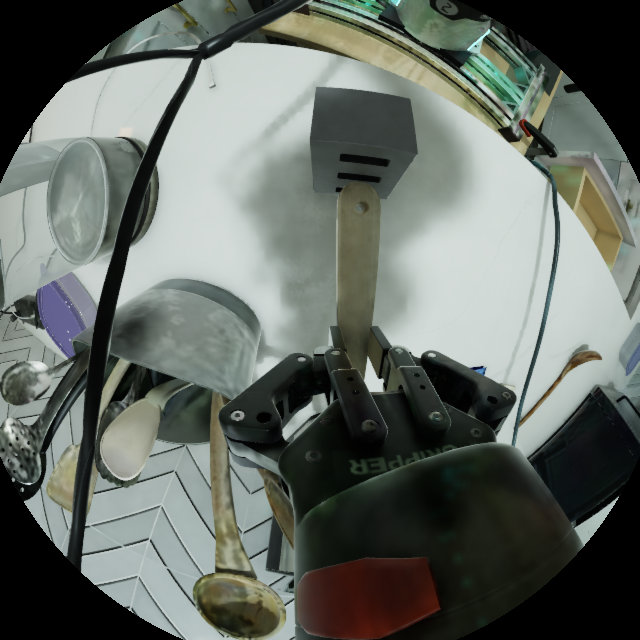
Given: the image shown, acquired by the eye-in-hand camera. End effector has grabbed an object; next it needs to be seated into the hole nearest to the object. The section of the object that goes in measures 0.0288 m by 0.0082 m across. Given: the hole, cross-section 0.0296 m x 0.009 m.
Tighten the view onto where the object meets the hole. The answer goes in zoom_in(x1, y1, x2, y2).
zoom_in(250, 140, 450, 340)
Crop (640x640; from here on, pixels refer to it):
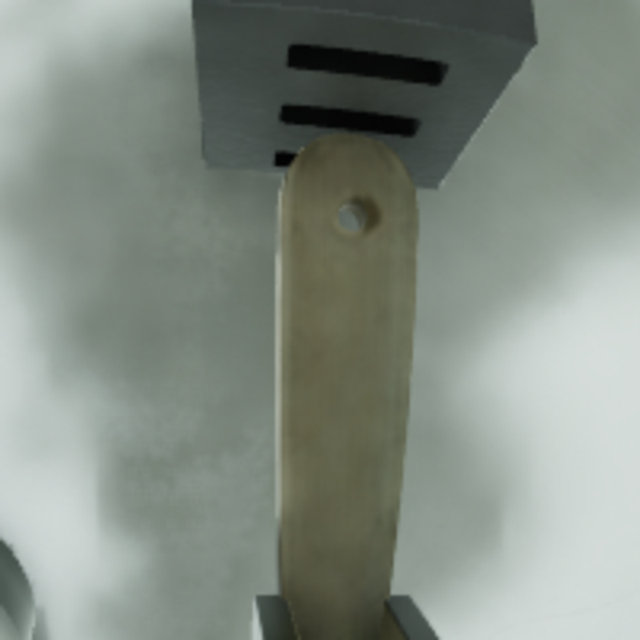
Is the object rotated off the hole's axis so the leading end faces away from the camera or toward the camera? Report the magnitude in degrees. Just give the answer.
toward, 11°
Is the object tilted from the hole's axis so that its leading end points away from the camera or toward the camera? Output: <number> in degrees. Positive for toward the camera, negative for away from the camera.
+11
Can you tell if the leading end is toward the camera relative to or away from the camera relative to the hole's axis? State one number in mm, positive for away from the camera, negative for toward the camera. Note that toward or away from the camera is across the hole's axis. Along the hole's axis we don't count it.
-0.4
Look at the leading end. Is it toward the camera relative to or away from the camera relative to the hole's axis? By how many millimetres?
toward, 0.4 mm
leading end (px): (349, 137)
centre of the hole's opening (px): (349, 120)
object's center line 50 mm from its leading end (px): (344, 368)
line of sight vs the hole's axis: 61°
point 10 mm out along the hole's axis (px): (348, 160)
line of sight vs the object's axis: 73°
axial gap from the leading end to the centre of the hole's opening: 4.6 mm
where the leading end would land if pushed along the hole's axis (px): (349, 119)
